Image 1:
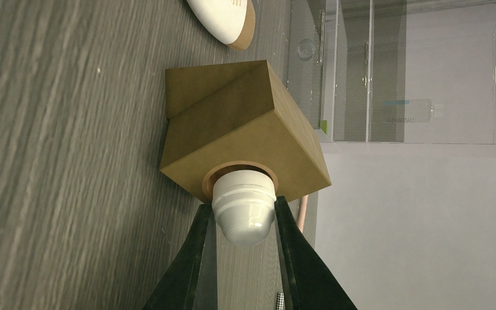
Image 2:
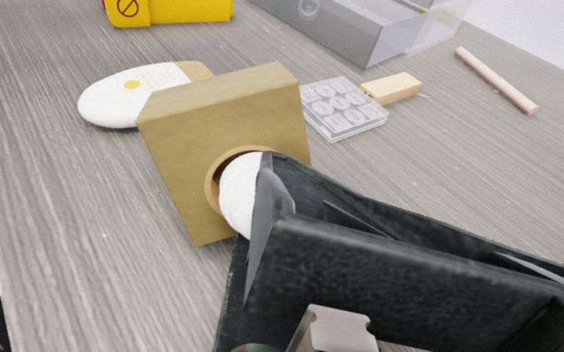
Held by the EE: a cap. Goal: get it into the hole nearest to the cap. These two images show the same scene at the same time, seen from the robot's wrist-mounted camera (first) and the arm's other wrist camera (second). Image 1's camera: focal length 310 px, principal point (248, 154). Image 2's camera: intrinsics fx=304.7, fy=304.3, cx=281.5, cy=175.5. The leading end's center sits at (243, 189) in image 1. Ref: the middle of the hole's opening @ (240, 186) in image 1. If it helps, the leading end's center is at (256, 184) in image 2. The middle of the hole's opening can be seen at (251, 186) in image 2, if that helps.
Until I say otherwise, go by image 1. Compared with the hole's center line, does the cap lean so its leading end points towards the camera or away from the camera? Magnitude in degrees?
towards, 1°
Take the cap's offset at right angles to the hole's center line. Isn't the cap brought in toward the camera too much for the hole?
No
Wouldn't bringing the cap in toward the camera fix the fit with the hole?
Yes
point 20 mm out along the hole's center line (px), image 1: (241, 217)
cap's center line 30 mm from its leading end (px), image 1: (246, 238)
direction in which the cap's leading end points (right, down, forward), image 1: [-0.06, -0.73, 0.69]
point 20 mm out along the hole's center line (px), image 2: (257, 212)
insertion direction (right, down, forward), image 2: [-0.20, -0.50, 0.84]
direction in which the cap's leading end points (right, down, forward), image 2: [-0.22, -0.49, 0.84]
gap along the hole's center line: 0.5 mm
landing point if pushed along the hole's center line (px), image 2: (256, 184)
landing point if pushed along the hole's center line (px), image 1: (243, 188)
